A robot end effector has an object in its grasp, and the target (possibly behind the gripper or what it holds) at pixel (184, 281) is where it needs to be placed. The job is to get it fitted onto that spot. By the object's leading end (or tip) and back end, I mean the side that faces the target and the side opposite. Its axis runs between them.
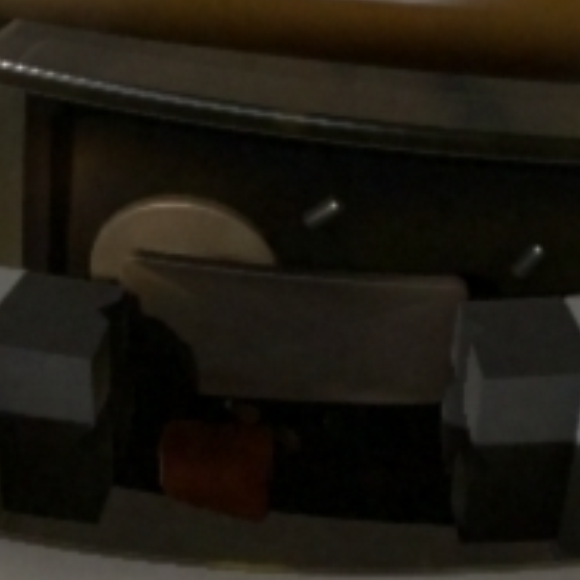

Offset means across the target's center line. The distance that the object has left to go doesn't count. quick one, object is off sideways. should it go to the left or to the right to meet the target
to the left
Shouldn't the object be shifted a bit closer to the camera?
No
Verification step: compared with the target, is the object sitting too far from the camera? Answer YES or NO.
NO
